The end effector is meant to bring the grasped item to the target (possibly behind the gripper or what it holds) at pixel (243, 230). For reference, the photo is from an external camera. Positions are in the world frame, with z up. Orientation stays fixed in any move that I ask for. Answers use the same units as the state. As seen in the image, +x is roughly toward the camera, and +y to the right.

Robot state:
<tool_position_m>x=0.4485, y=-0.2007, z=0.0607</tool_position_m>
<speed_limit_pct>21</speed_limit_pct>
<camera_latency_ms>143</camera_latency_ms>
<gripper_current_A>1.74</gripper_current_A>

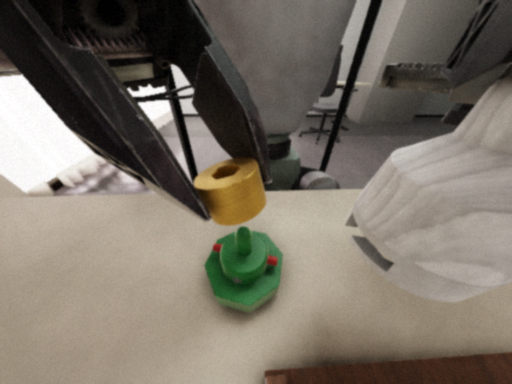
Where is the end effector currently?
x=0.4485, y=-0.2007, z=0.0607
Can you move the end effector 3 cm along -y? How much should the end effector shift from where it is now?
x=0.0000, y=-0.0300, z=0.0000
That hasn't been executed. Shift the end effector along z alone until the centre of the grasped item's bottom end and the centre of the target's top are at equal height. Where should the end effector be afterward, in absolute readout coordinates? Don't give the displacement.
x=0.4485, y=-0.2007, z=0.0442
